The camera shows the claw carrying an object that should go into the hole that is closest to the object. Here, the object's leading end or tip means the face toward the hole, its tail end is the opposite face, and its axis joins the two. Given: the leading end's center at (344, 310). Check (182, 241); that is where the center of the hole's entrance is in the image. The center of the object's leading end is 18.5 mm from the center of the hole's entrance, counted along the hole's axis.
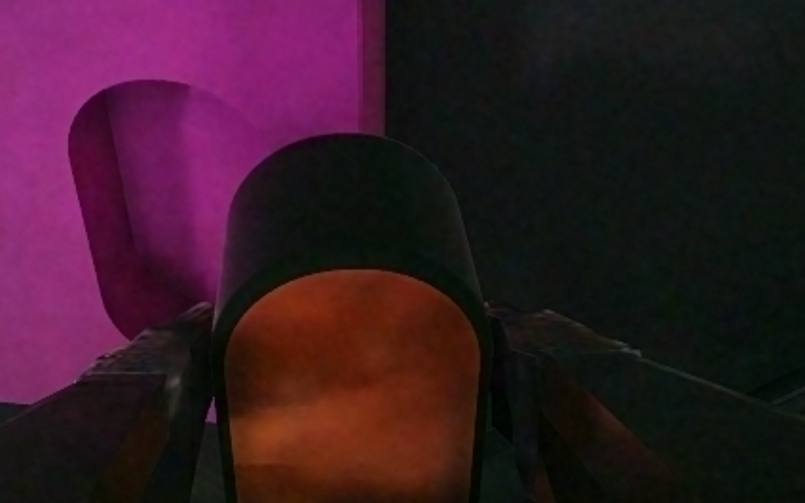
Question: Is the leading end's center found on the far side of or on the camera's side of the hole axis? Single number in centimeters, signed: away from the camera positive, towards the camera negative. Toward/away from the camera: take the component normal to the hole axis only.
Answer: -1.3

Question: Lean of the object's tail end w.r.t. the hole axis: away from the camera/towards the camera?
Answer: towards

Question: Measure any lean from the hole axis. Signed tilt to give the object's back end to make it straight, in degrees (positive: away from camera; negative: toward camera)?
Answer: +8.1°
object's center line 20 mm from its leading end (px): (349, 393)
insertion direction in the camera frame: [0.14, -0.59, 0.79]
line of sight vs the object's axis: 38.0 degrees
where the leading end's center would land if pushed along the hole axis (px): (358, 241)
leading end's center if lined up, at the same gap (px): (153, 308)
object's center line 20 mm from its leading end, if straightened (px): (326, 401)
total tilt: 11.4 degrees
